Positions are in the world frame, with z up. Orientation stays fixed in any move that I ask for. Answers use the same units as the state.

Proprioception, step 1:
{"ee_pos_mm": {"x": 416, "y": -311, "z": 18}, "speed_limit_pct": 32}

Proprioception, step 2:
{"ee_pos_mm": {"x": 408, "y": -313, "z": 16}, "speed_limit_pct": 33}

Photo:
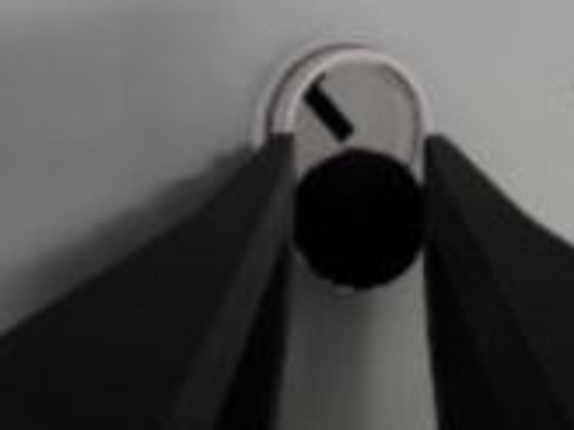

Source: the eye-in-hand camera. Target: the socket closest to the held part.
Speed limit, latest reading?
33%

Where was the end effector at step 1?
{"x": 416, "y": -311, "z": 18}
